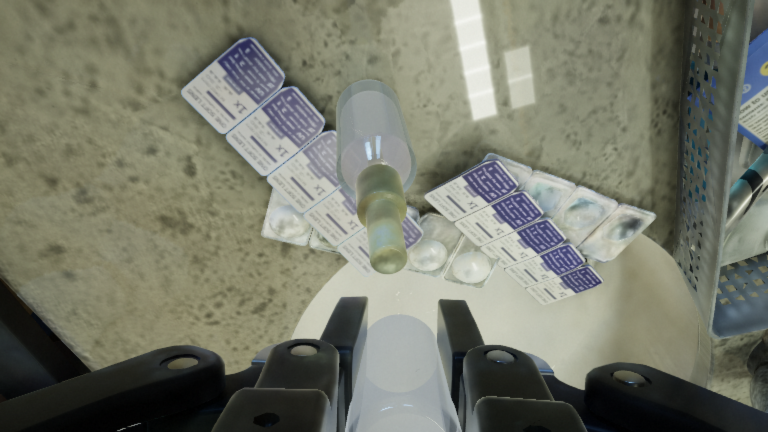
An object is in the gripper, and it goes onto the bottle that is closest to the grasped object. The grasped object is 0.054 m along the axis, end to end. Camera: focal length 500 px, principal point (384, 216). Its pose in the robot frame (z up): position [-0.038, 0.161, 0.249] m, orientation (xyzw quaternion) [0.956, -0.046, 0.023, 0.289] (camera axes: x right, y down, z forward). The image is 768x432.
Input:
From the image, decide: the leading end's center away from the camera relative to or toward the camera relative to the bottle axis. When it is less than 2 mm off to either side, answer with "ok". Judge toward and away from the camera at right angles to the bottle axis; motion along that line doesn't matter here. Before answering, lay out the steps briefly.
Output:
Leading end at (399, 353), bottle at (389, 261)
Gap along the axis ≈ 32.6 mm
Pushed straight on, it lands at (389, 273)
Its miss has a component of 12.3 px away from the camera
Scale that way ≈ 2.44 px/mm
Offset = 12.3 / 2.44 = 5.0 mm
Answer: away
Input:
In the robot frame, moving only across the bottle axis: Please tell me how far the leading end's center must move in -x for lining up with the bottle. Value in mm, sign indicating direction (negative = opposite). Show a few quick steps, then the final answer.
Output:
Move right ≈ 0.5 mm, along [1.00, 0.03, 0.00]
Move away from the camera ≈ -5.0 mm, along [0.03, -1.00, 0.00]
x: 0.5 × 1.0 + -5.0 × 0.03 = 0.4 mm
Answer: -0.4
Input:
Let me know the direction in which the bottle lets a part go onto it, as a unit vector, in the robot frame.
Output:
[0.00, 0.00, -1.00]
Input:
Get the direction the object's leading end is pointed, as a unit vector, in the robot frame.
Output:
[0.04, -0.53, -0.85]
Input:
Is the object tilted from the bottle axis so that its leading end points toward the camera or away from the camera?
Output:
away
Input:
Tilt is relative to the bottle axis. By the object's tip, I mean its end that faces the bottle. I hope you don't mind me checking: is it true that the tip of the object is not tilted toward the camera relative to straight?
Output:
Yes
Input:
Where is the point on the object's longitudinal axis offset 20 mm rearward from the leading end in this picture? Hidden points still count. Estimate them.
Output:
(400, 380)
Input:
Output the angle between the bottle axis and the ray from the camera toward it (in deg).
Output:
39
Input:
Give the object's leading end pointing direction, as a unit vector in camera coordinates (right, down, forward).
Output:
[0.02, -0.03, 1.00]
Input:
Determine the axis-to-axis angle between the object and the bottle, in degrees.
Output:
32
